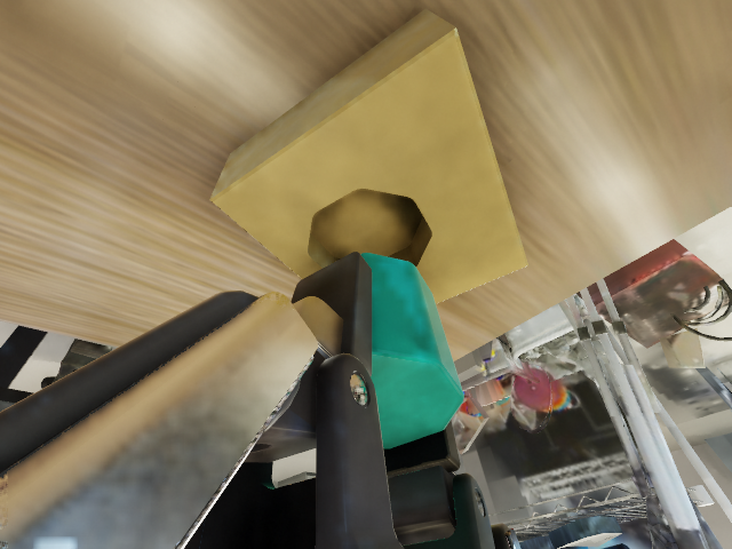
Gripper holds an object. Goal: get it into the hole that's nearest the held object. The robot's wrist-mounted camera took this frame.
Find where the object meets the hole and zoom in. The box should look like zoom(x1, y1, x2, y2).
zoom(220, 130, 590, 500)
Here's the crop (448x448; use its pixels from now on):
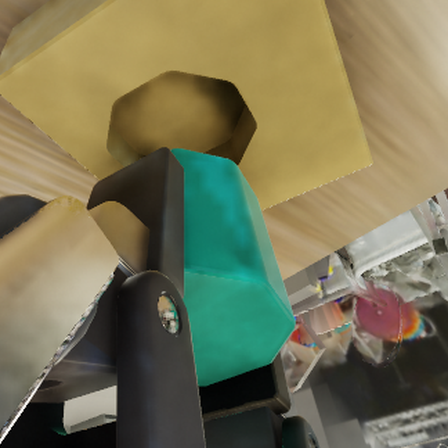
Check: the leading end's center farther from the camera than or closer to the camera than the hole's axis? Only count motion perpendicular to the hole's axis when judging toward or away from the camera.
farther
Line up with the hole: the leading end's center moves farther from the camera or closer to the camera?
closer
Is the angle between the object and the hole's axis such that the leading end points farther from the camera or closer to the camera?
farther
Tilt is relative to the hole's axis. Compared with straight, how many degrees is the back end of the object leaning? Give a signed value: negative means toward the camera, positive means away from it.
-12°
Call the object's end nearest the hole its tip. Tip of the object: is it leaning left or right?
Right.
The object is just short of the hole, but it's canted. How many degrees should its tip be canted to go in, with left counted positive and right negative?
+3°
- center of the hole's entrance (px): (181, 137)
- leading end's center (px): (186, 207)
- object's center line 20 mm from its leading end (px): (189, 261)
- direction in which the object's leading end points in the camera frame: [-0.01, -0.57, 0.82]
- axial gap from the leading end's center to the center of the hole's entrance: 10.0 mm
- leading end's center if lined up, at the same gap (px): (185, 163)
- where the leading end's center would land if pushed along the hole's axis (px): (183, 181)
